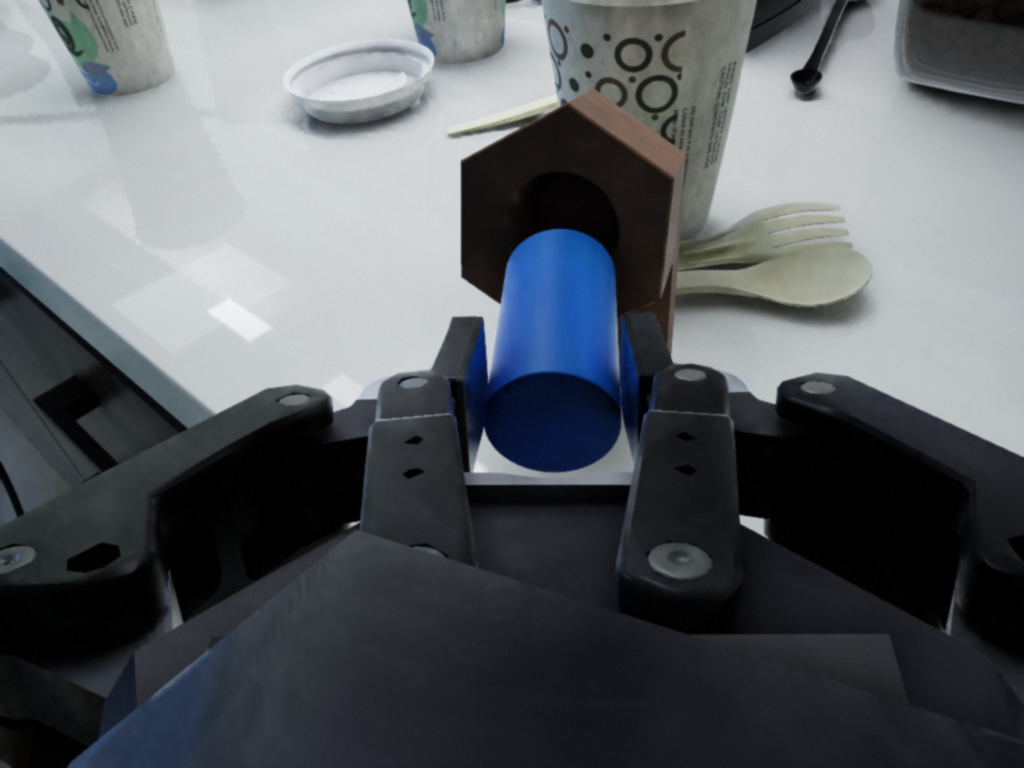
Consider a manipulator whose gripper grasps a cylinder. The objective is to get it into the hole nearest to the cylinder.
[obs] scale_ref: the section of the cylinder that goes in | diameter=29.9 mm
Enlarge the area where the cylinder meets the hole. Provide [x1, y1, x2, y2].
[380, 180, 800, 600]
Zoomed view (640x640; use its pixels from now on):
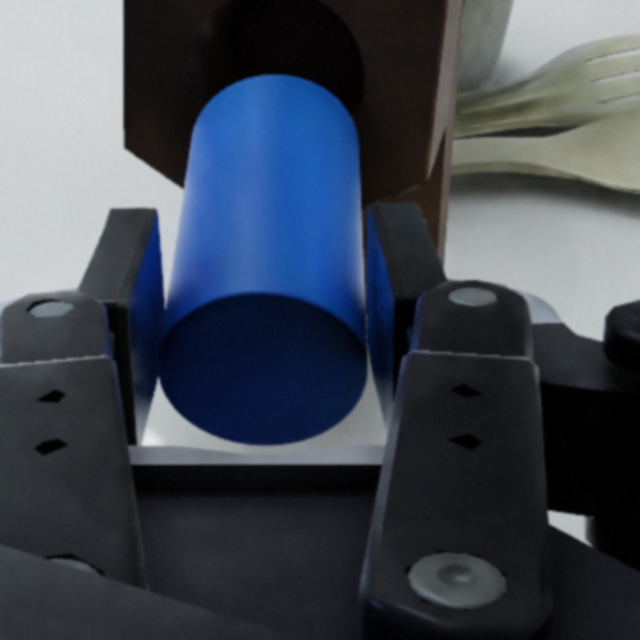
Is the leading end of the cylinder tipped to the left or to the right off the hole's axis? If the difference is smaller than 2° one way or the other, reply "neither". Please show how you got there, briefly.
Leading end at (274, 147)
50 mm back along its center line: (266, 331)
If it were straight, that would be at (198, 254)
The difference has a component of 64.9 px to the right
At about 6.73 px/mm, that's 64.9 / 6.73 = 9.6 mm
Its back end leans asin(9.6 / 50) = 11° that way, so its leading end points to the left
Final answer: Left
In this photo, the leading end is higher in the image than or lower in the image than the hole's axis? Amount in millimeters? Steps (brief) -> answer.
Leading end at (274, 147), hole at (274, 78)
Gap along the axis ≈ 8.9 mm
Pushed straight in, it lands at (285, 132)
Its miss has a component of 53.5 px toward the bottom of the picture
Scale that way ≈ 5.31 px/mm
Offset = 53.5 / 5.31 = 10.1 mm
Final answer: Lower, 10.1 mm
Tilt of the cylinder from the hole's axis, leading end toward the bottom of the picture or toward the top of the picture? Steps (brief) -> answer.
Leading end at (274, 147)
50 mm back along its center line: (266, 331)
If it were straight, that would be at (198, 254)
The difference has a component of 76.4 px toward the bottom of the picture
At about 6.24 px/mm, that's 76.4 / 6.24 = 12.2 mm
Its back end leans asin(12.2 / 50) = 14° that way, so its leading end points toward the top of the picture
Final answer: Up
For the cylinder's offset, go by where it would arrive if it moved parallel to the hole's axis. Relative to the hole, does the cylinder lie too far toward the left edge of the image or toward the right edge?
It lies too far toward the right edge.
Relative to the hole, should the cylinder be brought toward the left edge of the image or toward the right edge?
It should be brought toward the left edge.
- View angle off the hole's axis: 19°
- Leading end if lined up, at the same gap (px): (263, 91)
